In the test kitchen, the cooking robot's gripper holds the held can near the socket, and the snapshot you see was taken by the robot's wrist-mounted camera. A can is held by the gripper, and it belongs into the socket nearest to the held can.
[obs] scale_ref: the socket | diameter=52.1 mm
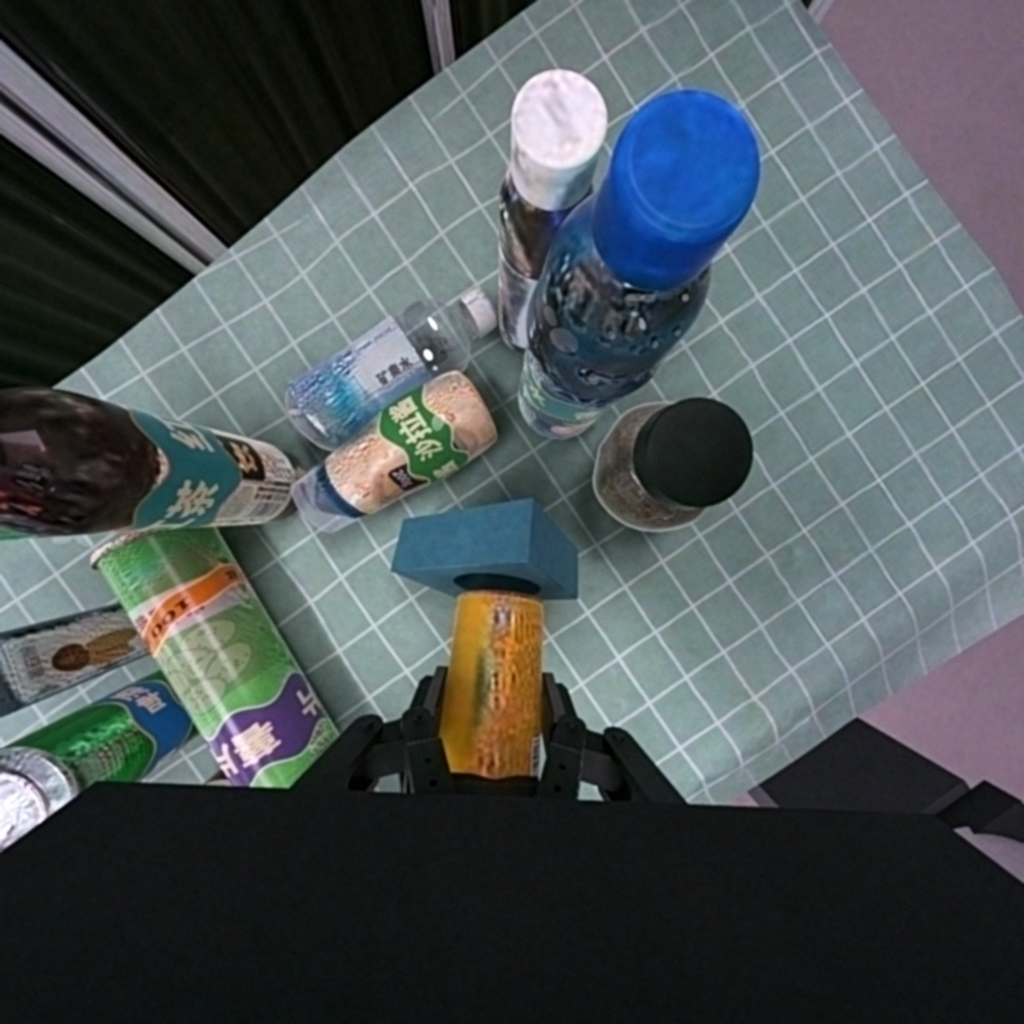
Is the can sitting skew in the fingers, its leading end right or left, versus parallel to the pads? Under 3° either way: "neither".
neither
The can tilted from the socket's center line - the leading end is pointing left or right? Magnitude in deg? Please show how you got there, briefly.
Leading end at [501, 599]
50 mm back along its center line: [493, 697]
If it were straight, that would be at [490, 697]
The difference has a component of 2.1 px right
At about 1.94 px/mm, that's 2.1 / 1.94 = 1.1 mm
Its back end leans asin(1.1 / 50) = 1° that way, so its leading end points left
=> left, 1°
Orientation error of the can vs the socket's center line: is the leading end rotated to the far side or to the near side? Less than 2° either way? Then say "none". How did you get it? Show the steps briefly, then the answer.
If it were straight, the can would be seen about 78° from end-on
It's seen about 79° from end-on
Its back end leans 79 - 78 = 1° to the far side, so its leading end points to the near side
=> none
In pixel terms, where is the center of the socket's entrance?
[497, 586]
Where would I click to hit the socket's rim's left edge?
[453, 581]
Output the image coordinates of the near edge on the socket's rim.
[498, 573]
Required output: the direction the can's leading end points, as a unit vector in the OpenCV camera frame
[0.07, -0.90, 0.43]
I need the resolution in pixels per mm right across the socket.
1.7
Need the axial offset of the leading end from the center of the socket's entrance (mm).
7.9 mm
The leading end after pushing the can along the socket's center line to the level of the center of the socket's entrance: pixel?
[502, 586]
